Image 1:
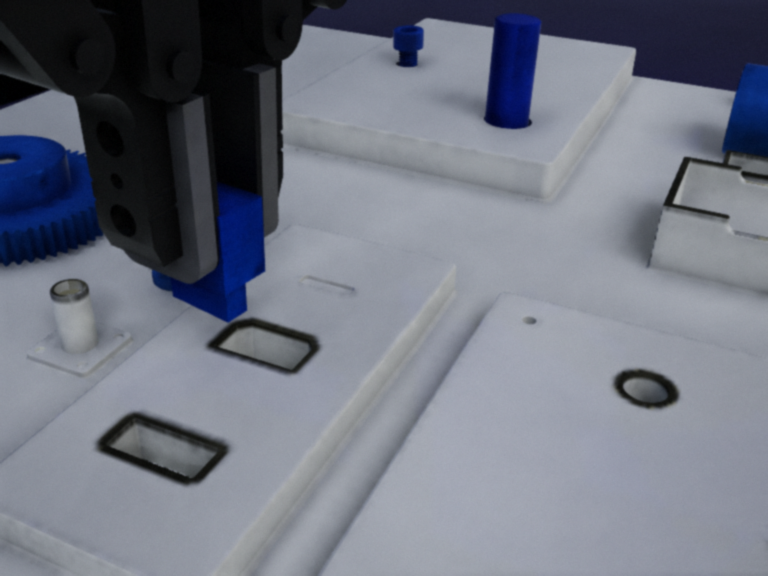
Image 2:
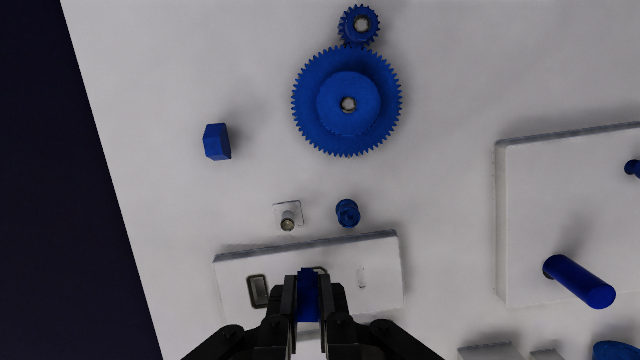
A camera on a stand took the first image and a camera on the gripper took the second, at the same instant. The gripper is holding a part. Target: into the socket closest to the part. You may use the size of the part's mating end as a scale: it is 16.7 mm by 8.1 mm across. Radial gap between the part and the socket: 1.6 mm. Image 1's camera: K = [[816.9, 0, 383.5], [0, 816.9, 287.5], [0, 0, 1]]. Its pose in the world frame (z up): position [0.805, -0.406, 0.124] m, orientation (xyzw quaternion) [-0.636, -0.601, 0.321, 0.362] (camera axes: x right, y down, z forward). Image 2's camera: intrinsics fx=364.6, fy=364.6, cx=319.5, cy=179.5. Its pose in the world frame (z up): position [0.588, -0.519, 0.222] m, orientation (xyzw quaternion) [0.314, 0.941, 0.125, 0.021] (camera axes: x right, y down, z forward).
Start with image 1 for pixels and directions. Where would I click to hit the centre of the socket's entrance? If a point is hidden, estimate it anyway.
(266, 343)
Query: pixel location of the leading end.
(212, 301)
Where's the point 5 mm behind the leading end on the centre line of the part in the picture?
(211, 281)
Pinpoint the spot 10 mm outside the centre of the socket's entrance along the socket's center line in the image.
(264, 306)
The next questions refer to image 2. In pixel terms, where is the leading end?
(307, 280)
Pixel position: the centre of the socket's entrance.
(317, 283)
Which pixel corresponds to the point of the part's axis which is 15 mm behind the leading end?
(307, 294)
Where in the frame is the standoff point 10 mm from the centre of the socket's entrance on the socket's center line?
(317, 292)
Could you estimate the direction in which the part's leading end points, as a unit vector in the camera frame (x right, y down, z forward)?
[-0.05, -0.25, 0.97]
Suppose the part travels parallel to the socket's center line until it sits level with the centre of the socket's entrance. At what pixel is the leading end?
(306, 270)
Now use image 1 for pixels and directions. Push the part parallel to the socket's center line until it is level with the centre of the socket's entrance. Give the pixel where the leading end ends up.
(217, 343)
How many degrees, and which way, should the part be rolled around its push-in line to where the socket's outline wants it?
10° counterclockwise.
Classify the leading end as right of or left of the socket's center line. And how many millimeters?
10.9 mm left
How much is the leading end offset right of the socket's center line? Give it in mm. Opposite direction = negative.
-10.9
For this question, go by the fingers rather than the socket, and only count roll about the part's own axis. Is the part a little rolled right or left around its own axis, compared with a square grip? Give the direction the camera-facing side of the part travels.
left
